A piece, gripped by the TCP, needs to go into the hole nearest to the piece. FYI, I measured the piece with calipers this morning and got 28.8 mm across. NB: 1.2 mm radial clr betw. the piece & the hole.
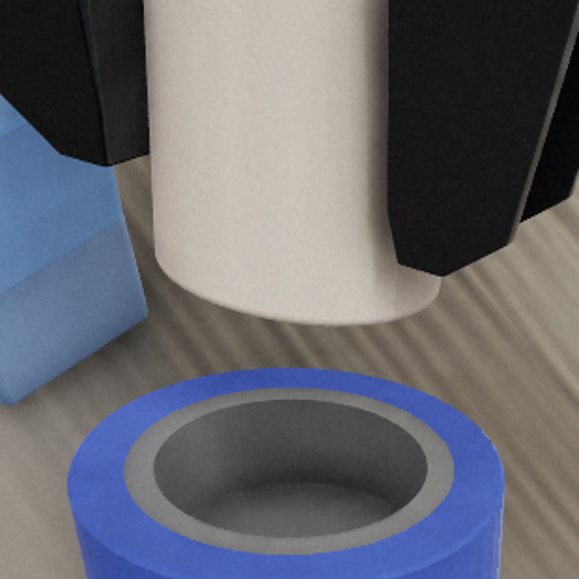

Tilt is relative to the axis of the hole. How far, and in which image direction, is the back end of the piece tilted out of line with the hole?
5° to the right
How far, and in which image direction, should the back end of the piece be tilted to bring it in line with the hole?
5° to the left
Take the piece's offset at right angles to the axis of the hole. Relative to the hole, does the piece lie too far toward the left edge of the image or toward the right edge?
It lies too far toward the right edge.
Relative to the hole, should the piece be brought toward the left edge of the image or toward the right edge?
It should be brought toward the left edge.
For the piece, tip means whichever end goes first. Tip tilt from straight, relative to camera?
2° toward the camera.
